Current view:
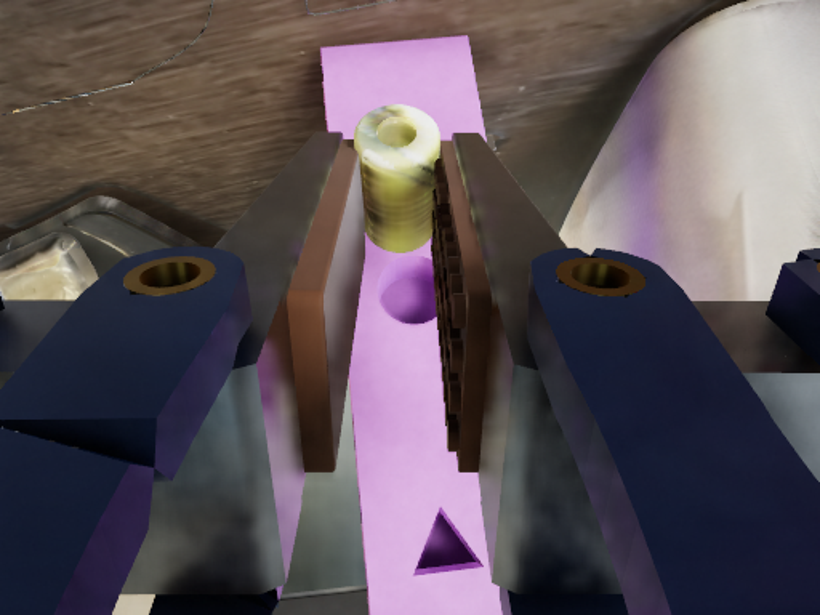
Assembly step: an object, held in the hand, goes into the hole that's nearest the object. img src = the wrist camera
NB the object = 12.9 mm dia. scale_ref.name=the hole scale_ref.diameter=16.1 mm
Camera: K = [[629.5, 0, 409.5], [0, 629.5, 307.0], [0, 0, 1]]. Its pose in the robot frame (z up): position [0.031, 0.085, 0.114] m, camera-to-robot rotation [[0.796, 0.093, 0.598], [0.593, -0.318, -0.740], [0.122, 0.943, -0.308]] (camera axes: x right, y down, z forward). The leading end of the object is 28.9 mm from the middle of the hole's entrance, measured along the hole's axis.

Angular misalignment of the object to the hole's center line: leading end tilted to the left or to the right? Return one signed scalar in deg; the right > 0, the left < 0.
1

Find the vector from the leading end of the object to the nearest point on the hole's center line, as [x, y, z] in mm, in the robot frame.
[2.3, 1.6, 1.9]

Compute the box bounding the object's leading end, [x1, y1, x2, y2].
[364, 197, 435, 255]

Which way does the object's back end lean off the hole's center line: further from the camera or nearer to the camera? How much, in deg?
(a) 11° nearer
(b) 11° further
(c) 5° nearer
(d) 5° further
b

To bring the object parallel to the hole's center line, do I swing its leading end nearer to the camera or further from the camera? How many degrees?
11° further

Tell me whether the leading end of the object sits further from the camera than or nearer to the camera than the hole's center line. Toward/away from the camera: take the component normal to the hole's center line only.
further

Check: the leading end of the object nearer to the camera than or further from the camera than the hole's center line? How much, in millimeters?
1 mm further

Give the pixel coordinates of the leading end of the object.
(399, 225)

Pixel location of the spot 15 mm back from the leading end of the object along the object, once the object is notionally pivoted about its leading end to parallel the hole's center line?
(399, 183)

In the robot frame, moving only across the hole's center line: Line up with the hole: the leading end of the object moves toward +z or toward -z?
+z

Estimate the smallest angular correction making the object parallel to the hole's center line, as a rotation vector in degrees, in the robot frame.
[9, 6, 0]

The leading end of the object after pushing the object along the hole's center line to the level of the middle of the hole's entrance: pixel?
(399, 282)

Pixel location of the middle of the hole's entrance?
(413, 289)

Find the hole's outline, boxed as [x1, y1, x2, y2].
[377, 256, 449, 324]

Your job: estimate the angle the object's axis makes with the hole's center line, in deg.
11
